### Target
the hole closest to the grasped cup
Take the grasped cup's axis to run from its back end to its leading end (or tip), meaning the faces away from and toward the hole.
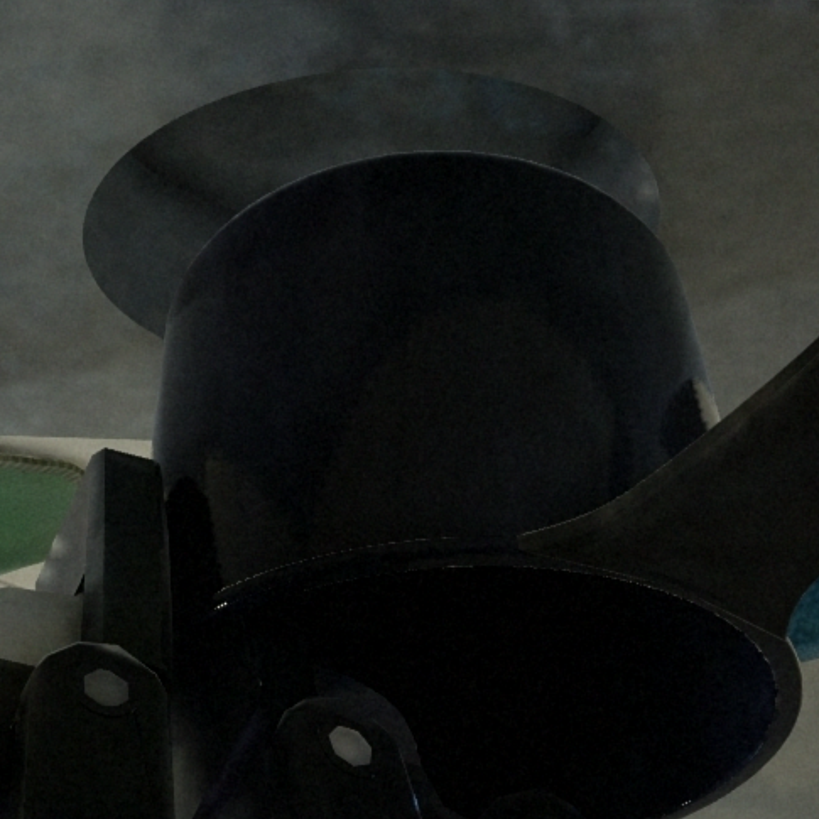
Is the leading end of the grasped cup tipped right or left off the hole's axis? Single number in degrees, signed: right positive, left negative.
+1
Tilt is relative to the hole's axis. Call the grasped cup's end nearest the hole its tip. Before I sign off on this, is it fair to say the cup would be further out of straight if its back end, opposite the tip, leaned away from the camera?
No
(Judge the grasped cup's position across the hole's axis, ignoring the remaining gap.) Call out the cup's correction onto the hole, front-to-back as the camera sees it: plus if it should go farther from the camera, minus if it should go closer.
-4.9 mm
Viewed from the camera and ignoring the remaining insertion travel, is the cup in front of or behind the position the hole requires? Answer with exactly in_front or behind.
behind
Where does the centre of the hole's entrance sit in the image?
(372, 248)
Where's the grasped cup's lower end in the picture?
(425, 332)
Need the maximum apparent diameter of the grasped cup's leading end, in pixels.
502 px
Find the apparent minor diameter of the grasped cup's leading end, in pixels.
334 px
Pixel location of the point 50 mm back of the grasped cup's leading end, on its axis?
(447, 653)
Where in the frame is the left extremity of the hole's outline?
(89, 270)
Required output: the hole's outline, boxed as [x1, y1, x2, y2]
[82, 68, 659, 376]
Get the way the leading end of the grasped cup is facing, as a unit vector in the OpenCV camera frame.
[-0.03, -0.80, 0.60]
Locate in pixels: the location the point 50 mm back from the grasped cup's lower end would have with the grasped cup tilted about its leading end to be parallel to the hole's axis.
(454, 690)
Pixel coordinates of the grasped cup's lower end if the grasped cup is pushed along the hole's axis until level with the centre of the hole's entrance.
(419, 263)
